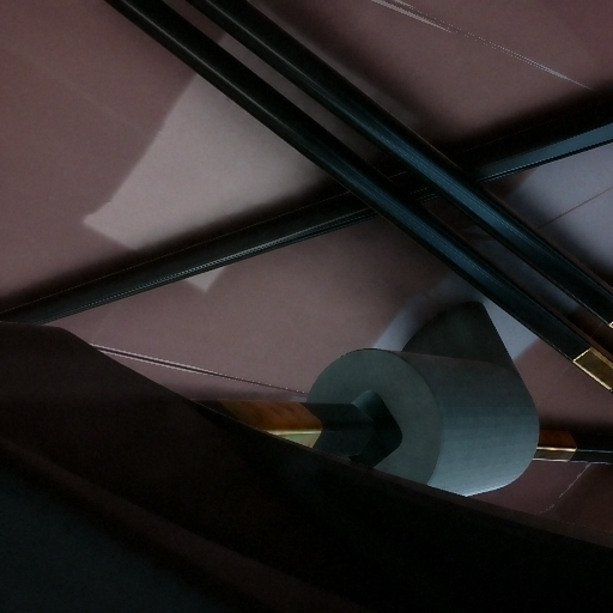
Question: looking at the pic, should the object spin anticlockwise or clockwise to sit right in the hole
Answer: clockwise
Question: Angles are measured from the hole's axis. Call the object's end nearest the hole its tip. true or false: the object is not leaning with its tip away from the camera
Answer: false
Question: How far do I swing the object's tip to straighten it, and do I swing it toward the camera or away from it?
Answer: 4.9°, toward the camera
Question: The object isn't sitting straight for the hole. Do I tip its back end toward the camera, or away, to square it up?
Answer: Away
